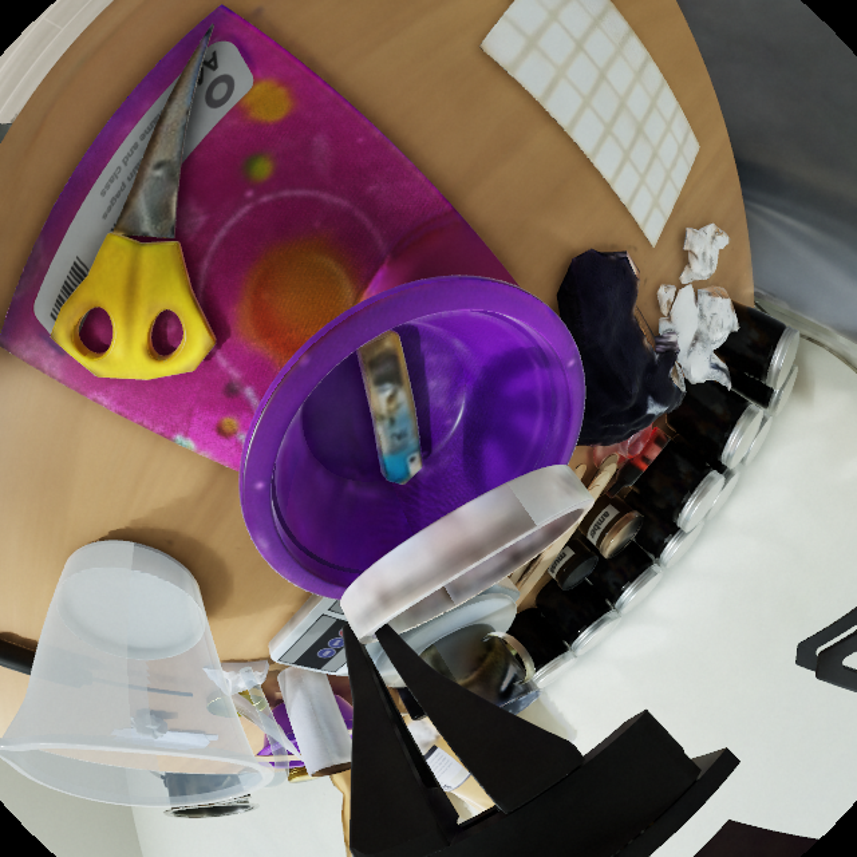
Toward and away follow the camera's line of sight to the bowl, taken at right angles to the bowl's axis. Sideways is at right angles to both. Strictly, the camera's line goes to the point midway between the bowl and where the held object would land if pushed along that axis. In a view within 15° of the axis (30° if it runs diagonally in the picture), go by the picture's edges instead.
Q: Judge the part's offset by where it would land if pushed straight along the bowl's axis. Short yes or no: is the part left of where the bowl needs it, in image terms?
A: Yes
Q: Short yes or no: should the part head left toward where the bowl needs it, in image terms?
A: No
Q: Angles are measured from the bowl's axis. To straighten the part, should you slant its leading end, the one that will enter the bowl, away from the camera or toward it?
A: away
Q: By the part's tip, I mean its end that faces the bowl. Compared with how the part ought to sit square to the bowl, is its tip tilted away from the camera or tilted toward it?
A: Toward it
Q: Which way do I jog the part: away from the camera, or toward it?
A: toward
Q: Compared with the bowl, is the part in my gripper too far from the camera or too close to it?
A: It's too far from the camera.
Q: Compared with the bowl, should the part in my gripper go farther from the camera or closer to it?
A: It should go closer to the camera.
